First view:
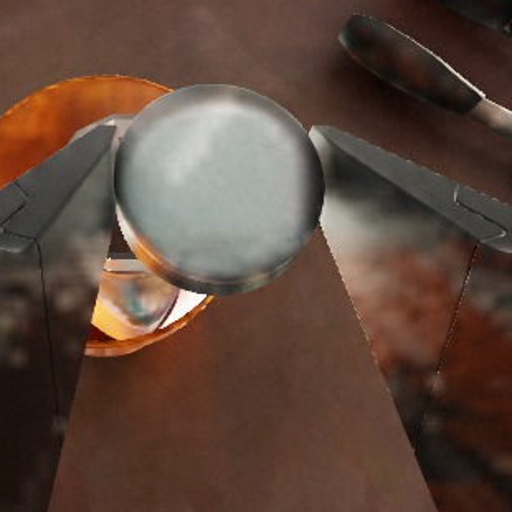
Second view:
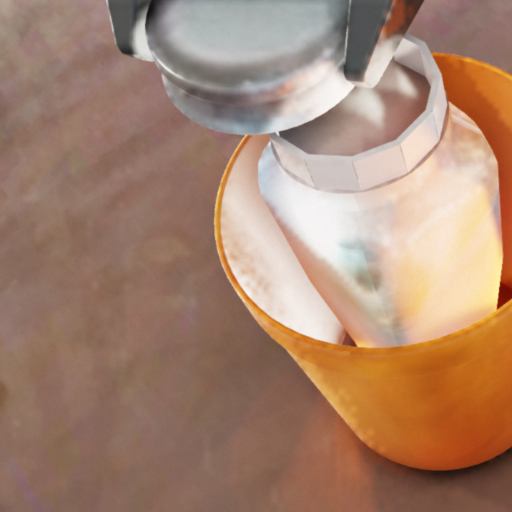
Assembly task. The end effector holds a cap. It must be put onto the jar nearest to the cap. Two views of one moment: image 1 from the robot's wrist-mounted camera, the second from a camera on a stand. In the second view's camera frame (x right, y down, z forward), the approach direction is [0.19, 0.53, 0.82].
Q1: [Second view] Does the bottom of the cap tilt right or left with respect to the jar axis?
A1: left
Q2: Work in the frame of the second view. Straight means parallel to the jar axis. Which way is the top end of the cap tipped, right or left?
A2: It's tipped right.
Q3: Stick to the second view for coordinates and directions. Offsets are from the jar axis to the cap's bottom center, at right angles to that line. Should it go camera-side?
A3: Yes.
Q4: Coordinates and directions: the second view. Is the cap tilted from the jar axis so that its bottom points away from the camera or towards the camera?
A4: away
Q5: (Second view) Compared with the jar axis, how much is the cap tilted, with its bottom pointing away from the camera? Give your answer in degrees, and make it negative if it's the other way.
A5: 2
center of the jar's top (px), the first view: (131, 181)
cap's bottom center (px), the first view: (213, 194)
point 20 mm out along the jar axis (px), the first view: (134, 138)
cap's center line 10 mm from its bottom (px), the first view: (217, 175)
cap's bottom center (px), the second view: (266, 53)
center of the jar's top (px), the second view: (349, 89)
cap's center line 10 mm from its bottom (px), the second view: (254, 15)
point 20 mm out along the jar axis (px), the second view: (325, 13)
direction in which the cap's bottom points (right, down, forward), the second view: [0.13, 0.53, 0.84]
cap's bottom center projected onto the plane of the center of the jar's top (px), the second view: (272, 67)
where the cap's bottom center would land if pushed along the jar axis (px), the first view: (209, 201)
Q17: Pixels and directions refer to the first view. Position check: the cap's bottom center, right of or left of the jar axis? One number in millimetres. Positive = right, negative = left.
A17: 18.3
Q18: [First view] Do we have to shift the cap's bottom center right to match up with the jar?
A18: no
